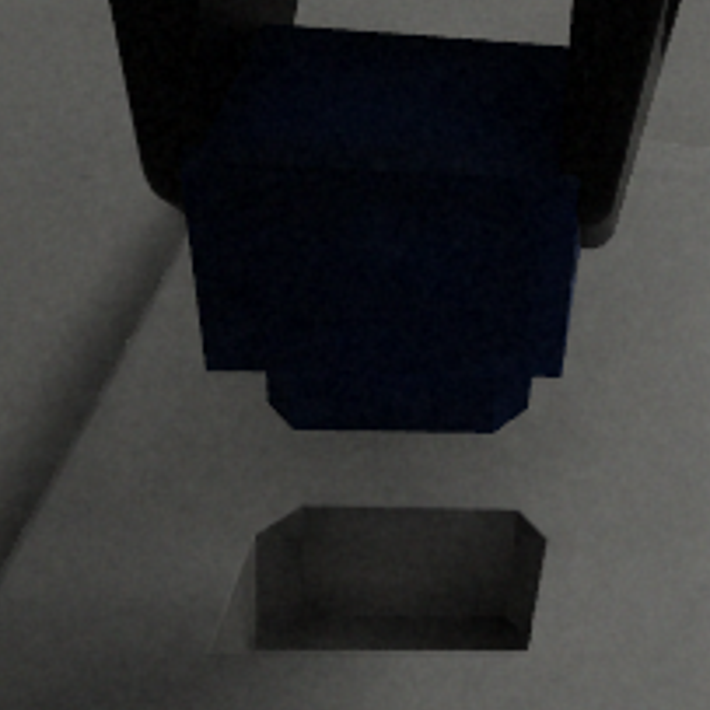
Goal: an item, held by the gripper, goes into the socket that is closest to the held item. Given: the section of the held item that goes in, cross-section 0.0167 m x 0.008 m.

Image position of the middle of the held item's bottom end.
[405, 383]

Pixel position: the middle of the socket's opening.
[392, 575]

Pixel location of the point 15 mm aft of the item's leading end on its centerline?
[405, 228]

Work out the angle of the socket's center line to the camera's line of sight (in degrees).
38

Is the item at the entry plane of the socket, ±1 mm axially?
no

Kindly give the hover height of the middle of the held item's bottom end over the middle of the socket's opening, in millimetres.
14

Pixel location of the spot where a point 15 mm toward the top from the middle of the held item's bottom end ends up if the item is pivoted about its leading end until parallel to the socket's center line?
[412, 209]

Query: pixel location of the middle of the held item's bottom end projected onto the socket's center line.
[397, 427]

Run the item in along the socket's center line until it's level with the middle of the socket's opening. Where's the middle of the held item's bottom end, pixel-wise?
[400, 529]

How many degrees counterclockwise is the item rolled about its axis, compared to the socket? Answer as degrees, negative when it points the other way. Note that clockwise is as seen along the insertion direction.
1

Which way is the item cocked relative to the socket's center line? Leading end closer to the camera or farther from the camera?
farther

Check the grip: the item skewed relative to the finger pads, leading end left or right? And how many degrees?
1° left

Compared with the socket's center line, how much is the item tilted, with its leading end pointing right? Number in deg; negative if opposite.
1

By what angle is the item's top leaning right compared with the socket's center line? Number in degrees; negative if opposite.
-1

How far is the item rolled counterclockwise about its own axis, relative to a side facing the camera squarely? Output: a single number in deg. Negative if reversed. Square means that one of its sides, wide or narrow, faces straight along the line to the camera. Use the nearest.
-11

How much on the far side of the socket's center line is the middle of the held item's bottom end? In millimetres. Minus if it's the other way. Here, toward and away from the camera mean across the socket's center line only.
4

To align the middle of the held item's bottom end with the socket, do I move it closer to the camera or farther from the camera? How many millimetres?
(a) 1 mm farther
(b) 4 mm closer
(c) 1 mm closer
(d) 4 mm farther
b
